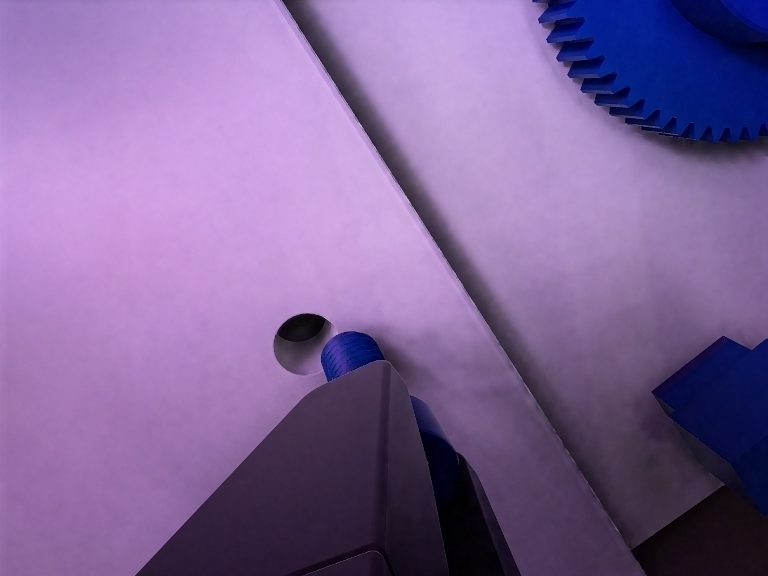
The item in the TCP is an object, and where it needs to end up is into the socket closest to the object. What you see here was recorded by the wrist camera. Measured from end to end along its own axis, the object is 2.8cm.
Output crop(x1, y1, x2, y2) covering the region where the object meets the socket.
crop(210, 220, 430, 440)
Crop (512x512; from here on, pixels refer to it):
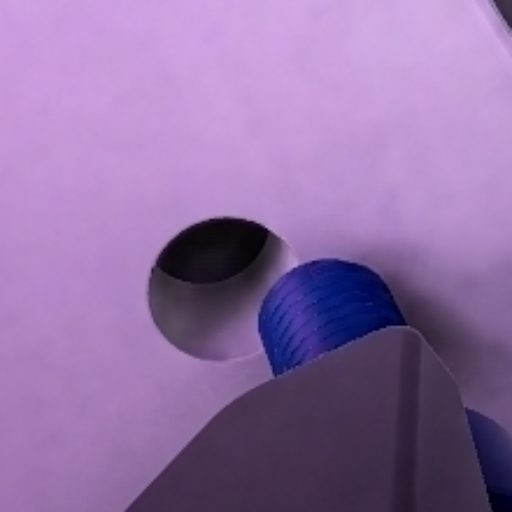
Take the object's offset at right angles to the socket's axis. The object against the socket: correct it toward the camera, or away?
toward the camera
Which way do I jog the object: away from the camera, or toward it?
toward
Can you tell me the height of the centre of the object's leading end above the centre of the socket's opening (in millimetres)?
2 mm
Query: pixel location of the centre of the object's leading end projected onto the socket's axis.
(229,304)
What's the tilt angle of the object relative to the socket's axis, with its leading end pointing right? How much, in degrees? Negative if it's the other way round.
-1
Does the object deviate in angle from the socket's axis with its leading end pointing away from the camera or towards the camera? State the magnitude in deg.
Towards, 7°
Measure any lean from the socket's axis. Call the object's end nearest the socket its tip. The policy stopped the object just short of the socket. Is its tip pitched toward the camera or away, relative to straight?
Its tip is pitched toward the camera.
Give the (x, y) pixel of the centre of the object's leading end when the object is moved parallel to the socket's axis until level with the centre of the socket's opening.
(319,302)
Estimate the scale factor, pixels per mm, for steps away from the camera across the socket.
15.6
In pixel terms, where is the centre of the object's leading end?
(325,315)
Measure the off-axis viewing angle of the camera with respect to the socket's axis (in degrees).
21°
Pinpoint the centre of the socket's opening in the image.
(225,291)
